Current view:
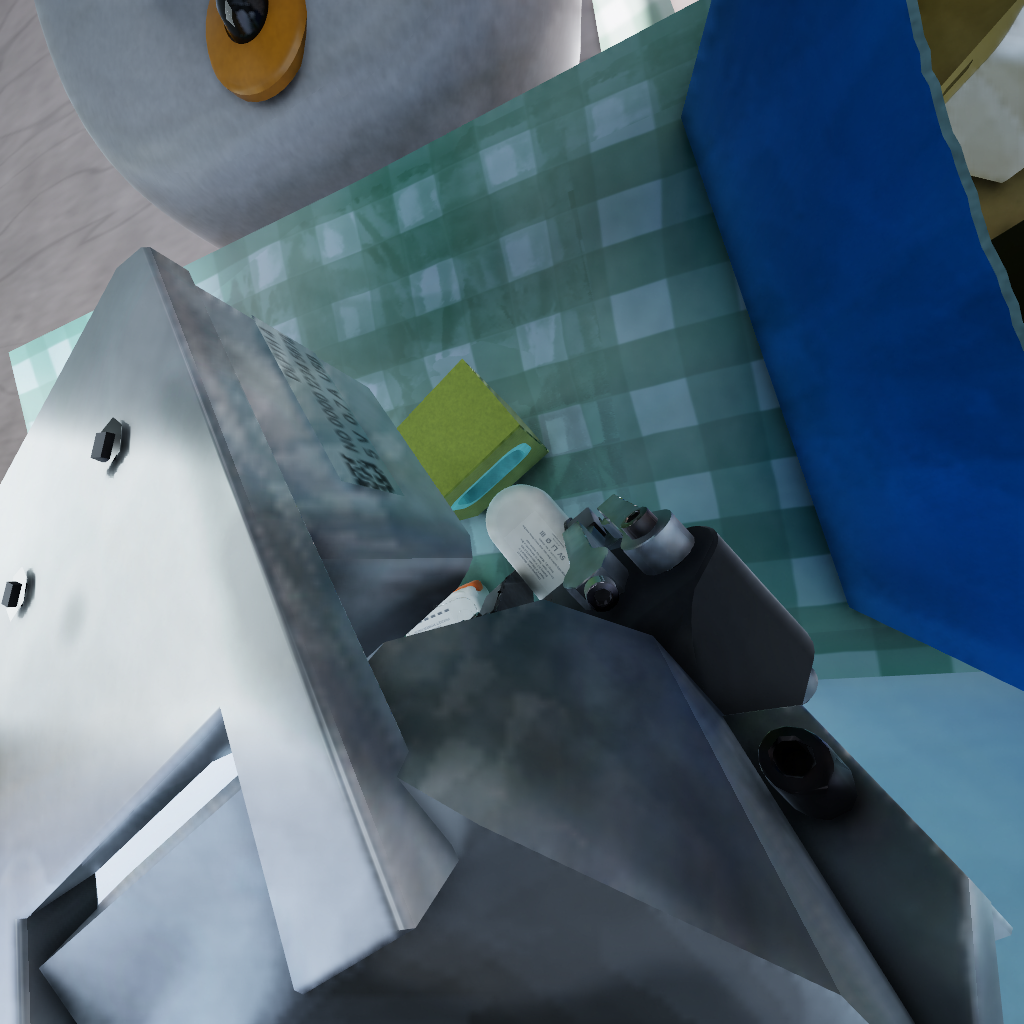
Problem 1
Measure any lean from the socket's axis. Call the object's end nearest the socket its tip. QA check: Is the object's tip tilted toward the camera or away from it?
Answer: The tip is tilted 5° away from the camera.

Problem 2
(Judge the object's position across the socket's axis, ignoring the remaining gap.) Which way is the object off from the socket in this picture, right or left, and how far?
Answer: Left, 2 mm
